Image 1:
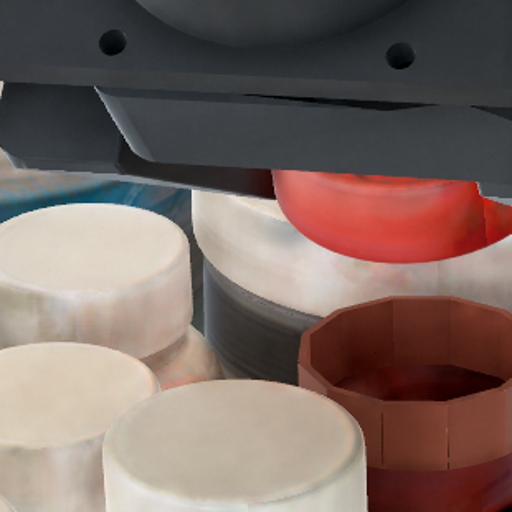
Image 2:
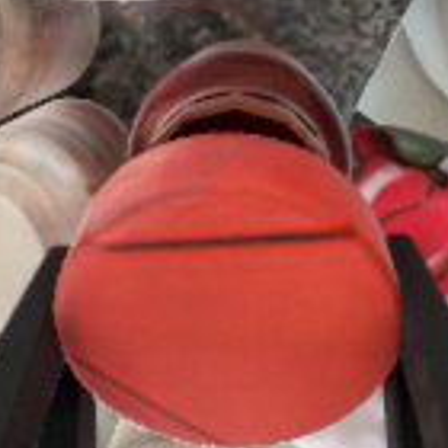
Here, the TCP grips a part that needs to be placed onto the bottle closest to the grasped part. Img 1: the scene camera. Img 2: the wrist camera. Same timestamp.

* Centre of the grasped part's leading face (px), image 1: (416, 176)
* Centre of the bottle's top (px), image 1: (418, 348)
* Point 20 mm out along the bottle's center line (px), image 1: (416, 241)
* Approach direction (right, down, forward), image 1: [0.08, 0.90, 0.43]
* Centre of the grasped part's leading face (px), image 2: (230, 272)
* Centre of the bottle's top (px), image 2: (234, 205)
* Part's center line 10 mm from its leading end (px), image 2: (228, 315)
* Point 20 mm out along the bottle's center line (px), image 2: (231, 240)
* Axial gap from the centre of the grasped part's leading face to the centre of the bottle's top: 32 mm
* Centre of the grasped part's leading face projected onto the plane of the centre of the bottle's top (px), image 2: (236, 207)
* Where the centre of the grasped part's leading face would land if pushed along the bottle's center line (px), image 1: (419, 350)

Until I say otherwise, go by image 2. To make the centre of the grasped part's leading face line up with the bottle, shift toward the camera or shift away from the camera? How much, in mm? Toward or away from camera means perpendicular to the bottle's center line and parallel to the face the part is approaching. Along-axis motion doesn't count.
0 mm

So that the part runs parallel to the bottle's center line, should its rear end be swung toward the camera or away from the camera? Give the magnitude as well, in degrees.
Toward, 14°

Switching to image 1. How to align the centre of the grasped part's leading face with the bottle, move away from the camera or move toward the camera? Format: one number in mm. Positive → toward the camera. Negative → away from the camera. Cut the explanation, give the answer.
-1
